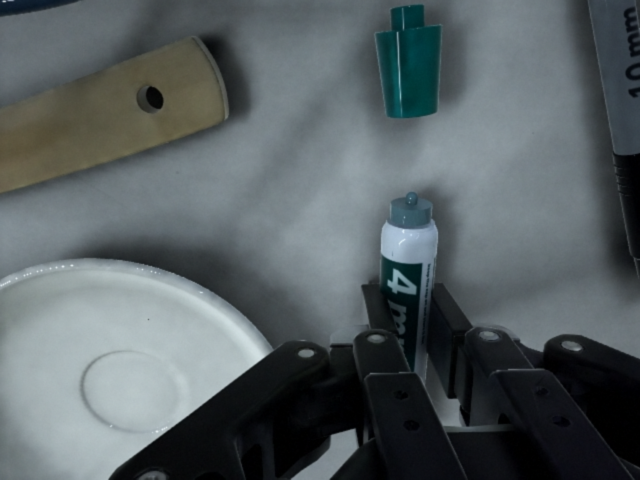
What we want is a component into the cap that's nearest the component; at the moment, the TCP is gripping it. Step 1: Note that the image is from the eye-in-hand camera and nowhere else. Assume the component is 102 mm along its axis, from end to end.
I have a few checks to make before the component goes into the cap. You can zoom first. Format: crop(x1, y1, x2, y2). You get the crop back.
crop(250, 60, 560, 370)
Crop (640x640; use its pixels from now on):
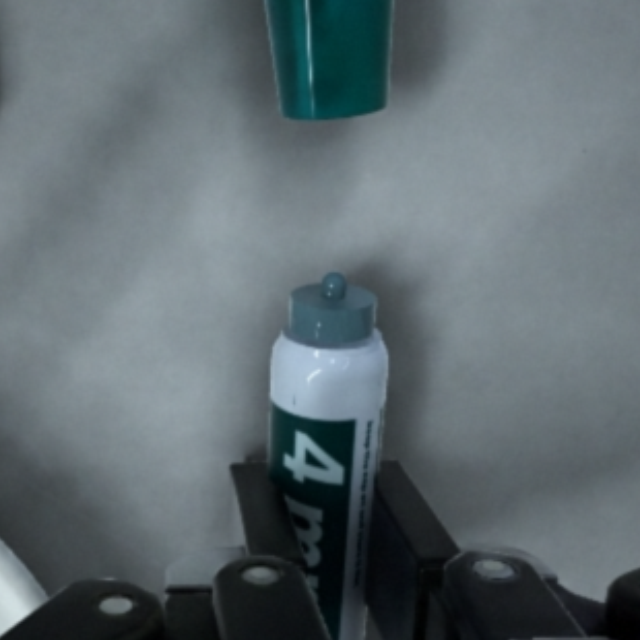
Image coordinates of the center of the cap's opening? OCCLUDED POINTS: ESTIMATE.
(333, 110)
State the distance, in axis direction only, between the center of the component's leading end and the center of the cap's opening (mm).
23.0 mm
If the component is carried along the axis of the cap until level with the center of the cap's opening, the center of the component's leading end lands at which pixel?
(327, 112)
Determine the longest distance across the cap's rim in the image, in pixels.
97 px
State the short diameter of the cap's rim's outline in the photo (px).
16 px
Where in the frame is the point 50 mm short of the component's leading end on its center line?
(316, 561)
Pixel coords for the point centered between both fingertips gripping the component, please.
(311, 515)
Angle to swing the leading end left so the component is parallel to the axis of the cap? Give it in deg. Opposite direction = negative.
6
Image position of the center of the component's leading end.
(334, 271)
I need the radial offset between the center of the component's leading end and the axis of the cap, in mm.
1.8 mm
